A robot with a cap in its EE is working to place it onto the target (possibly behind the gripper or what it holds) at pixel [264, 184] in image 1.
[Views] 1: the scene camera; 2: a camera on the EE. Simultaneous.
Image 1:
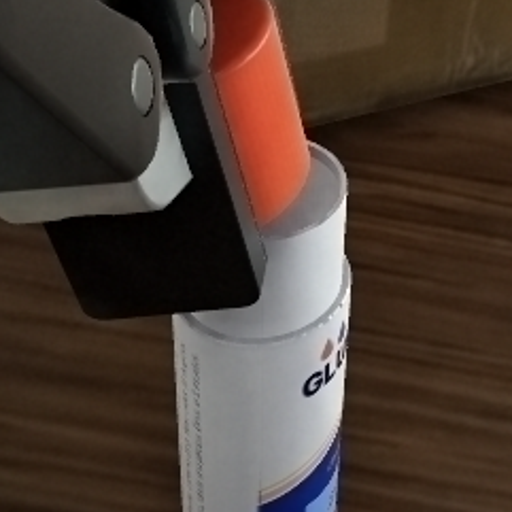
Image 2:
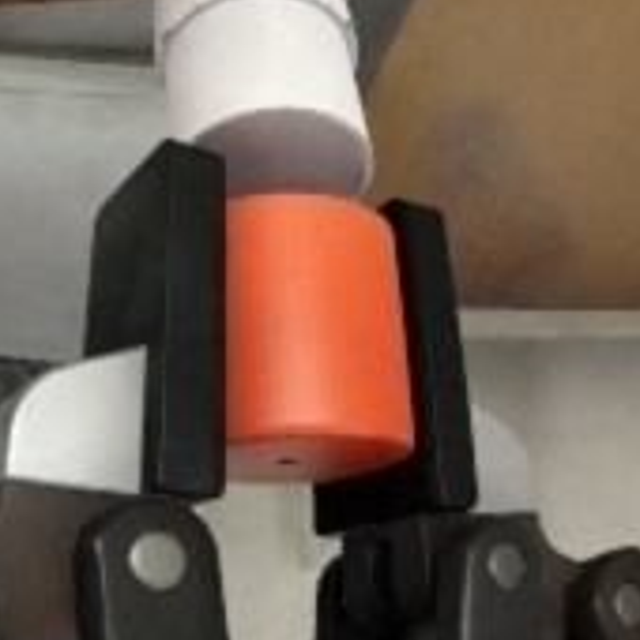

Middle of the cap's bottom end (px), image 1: (210, 178)
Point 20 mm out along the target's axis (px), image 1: (266, 72)
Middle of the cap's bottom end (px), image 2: (277, 246)
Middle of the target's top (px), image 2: (273, 178)
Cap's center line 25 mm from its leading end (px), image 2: (287, 455)
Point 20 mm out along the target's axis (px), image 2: (293, 327)
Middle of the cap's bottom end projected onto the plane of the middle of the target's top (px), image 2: (274, 219)
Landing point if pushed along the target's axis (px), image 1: (211, 200)

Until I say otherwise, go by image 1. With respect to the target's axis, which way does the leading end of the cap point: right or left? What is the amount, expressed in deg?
Right, 12 degrees

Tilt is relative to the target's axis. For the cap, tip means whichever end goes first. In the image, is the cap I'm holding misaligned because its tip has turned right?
Yes

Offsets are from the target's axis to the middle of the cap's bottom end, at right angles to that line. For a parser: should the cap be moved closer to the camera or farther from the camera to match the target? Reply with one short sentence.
It should be moved farther from the camera.

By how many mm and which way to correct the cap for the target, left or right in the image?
7.2 mm right

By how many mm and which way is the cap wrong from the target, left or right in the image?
7.2 mm left

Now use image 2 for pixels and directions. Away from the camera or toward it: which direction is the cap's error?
Away from the camera.

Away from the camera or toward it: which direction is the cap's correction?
Toward the camera.
